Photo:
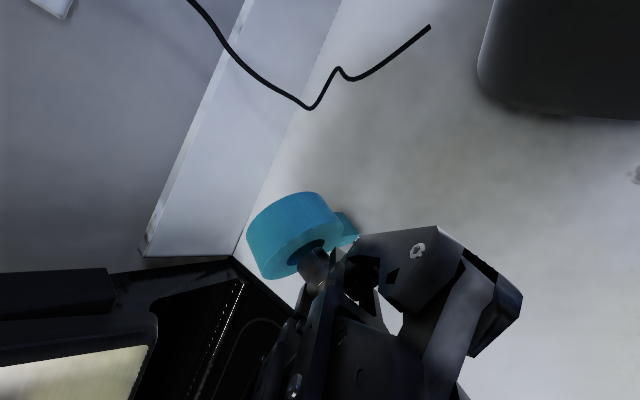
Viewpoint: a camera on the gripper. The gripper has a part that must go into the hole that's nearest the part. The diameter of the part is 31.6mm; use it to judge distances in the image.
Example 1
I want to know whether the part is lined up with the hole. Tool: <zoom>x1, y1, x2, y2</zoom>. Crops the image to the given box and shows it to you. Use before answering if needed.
<zoom>250, 210, 350, 310</zoom>
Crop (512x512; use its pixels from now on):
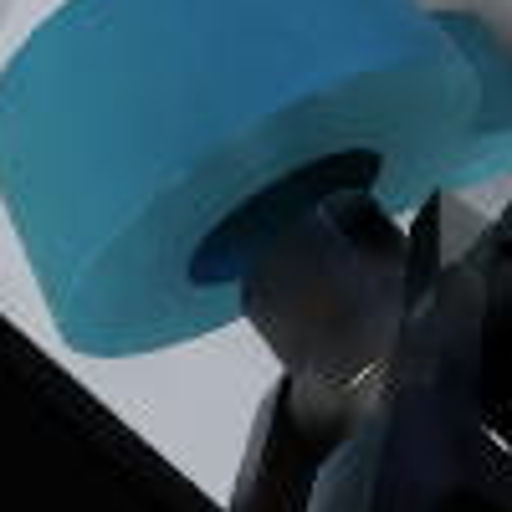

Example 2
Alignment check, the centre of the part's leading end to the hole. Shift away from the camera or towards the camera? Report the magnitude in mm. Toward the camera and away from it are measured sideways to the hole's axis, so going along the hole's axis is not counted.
Hard to tell from this view: probably between 2.0 mm towards and 8.0 mm away. I'd look again from closer, or from another side.

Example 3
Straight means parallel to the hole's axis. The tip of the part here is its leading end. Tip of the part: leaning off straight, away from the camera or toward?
Away

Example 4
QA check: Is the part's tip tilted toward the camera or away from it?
The tip is tilted 4° away from the camera.

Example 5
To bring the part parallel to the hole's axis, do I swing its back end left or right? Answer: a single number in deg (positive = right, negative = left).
-8

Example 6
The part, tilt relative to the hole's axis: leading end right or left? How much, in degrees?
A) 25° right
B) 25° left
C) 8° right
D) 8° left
D

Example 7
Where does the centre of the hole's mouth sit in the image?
x=288, y=219

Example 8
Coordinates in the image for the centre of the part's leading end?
x=304, y=247

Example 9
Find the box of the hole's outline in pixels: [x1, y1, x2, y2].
[188, 148, 381, 286]

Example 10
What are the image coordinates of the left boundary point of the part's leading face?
x=237, y=305

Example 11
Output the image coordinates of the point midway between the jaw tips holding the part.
x=407, y=335

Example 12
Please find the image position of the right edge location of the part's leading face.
x=368, y=192

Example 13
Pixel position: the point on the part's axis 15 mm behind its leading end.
x=366, y=323

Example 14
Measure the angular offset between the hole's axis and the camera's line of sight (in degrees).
71°

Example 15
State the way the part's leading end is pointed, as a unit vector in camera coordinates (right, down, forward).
[-0.63, -0.58, 0.51]

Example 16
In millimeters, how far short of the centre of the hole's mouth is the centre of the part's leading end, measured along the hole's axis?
5.2 mm

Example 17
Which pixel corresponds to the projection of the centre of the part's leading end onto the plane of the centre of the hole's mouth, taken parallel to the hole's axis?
x=287, y=219

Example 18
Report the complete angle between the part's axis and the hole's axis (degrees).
9°
